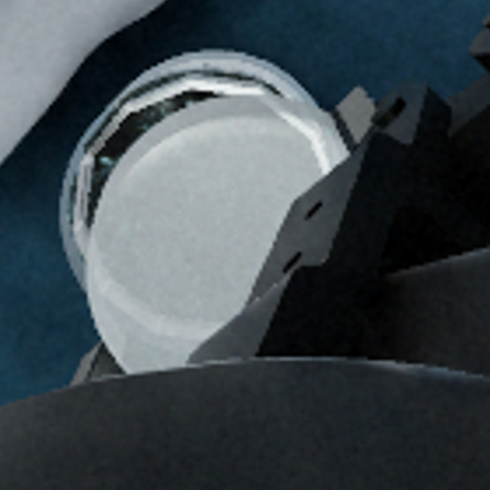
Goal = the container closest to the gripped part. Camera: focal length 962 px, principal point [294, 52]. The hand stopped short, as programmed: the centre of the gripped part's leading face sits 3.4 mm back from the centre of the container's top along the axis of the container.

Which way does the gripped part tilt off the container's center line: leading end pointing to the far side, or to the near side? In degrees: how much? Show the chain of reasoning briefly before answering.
Leading end at [249, 244]
10 mm back along its center line: [253, 267]
If it were straight, that would be at [248, 262]
The difference has a component of 4.5 px to the far side
At about 5.92 px/mm, that's 4.5 / 5.92 = 0.8 mm
Its tail end leans asin(0.8 / 10) = 5° that way, so its leading end points to the near side
Answer: Near side, 5 degrees

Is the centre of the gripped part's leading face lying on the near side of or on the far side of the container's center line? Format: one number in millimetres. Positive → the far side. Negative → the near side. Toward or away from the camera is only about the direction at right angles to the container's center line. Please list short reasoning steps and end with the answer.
Leading end at [249, 244], container at [207, 213]
Gap along the axis ≈ 3.4 mm
Pushed straight on, it lands at [249, 238]
Its miss has a component of 21.0 px to the far side
Scale that way ≈ 5.5 px/mm
Offset = 21.0 / 5.5 = 3.8 mm
Answer: 3.8

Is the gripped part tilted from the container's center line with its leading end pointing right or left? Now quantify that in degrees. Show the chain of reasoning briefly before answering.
Leading end at [249, 244]
10 mm back along its center line: [253, 267]
If it were straight, that would be at [248, 262]
The difference has a component of 5.5 px right
At about 6.08 px/mm, that's 5.5 / 6.08 = 0.9 mm
Its tail end leans asin(0.9 / 10) = 5° that way, so its leading end points left
Answer: Left, 5 degrees

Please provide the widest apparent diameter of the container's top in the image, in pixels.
267 px

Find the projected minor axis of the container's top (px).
257 px

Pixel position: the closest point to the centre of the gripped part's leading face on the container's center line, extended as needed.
[206, 218]
